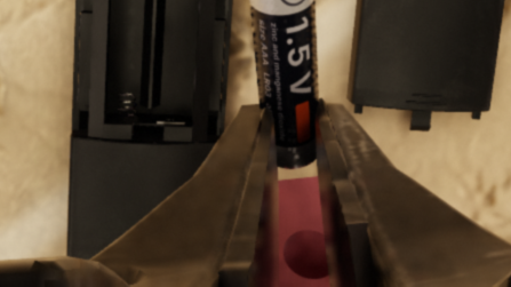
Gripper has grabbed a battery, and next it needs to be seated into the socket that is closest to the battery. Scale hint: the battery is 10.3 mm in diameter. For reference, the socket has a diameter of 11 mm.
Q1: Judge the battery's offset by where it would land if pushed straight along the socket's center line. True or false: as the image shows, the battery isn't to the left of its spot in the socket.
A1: False

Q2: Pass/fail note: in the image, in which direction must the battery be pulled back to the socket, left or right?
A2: Right

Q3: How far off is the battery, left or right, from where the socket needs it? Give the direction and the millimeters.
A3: 8 mm left

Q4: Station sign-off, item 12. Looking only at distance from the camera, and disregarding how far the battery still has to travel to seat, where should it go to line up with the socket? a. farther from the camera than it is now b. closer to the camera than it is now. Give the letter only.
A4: b

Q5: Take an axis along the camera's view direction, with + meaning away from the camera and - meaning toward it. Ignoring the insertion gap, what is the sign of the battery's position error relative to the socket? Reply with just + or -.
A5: +

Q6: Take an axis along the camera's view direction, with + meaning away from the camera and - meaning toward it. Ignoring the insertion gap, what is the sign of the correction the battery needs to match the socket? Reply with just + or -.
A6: -

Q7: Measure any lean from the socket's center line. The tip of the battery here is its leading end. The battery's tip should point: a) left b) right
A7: a

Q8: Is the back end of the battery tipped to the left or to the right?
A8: left

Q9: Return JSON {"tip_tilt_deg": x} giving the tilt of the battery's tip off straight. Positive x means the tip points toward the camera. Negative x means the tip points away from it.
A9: {"tip_tilt_deg": 4}

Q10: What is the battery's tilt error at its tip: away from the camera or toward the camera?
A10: The tip is off by 4° toward the camera.

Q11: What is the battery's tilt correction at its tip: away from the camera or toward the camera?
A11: The tip needs 4° away from the camera.
